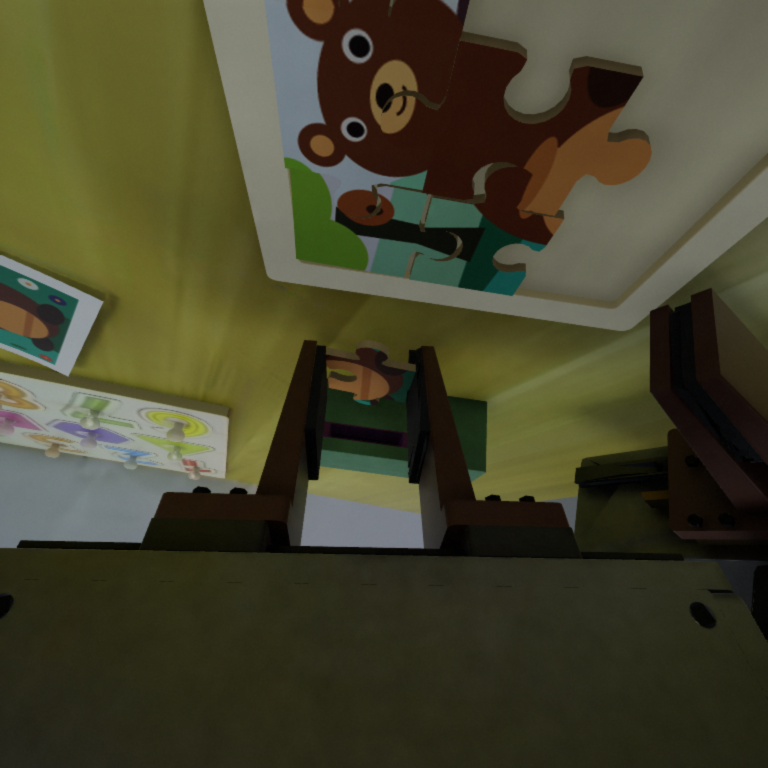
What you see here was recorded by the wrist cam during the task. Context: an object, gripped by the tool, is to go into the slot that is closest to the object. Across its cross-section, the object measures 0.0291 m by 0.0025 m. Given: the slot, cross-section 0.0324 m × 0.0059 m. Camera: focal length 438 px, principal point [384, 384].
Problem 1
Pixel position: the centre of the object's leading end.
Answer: [366, 401]
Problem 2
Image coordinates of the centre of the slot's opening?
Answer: [366, 434]
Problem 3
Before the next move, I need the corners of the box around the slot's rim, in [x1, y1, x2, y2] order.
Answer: [328, 423, 403, 446]
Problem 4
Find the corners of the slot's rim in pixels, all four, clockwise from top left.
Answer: [330, 423], [403, 433], [402, 446], [328, 435]
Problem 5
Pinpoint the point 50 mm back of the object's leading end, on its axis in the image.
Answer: [373, 344]
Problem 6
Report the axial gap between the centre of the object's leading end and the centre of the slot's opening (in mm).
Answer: 21 mm
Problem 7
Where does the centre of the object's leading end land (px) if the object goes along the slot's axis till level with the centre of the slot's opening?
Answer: [363, 418]
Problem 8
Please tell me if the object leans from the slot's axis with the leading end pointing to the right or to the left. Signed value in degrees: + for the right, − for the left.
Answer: 1.0
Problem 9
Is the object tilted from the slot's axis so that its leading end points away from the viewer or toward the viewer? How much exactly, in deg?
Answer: Away, 1.3 degrees
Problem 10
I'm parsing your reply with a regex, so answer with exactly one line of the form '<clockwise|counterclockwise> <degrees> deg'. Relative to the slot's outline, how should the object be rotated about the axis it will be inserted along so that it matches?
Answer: counterclockwise 3.5 deg
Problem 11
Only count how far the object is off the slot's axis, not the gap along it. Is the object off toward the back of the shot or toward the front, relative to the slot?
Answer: Toward the back
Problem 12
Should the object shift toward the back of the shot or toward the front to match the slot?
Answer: Toward the front
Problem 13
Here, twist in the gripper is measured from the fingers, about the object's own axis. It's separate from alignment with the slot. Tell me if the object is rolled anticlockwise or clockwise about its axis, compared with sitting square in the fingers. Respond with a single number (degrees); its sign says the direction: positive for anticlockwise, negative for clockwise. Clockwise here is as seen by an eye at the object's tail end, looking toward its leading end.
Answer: -9.1
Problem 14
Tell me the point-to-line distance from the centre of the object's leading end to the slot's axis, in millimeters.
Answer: 8 mm
